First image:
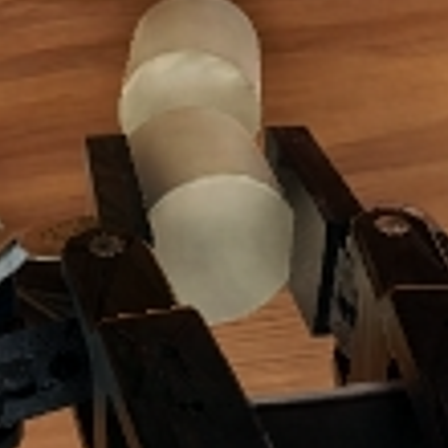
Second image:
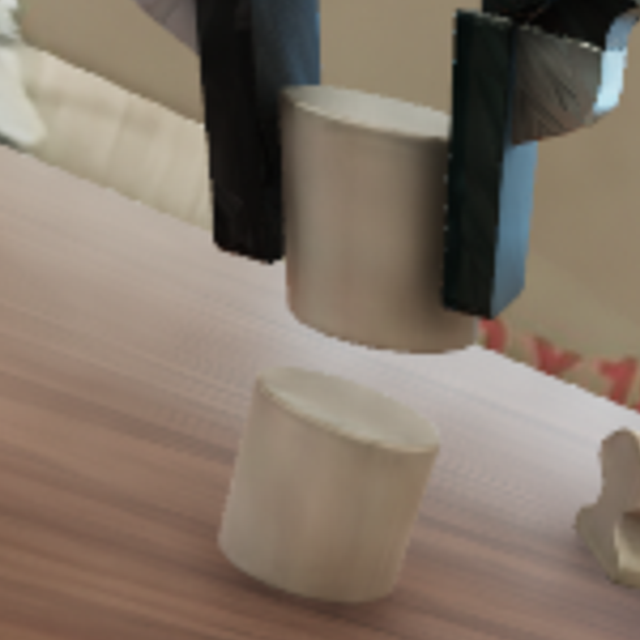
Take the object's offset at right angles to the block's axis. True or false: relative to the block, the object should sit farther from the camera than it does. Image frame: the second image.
False
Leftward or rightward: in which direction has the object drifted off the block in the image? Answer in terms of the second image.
Rightward
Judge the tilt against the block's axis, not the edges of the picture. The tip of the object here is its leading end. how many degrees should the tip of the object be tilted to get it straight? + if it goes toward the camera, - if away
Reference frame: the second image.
+6°
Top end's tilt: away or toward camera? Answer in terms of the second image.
toward
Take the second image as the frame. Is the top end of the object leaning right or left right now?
Left
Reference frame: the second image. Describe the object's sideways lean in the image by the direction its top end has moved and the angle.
Left, 13°
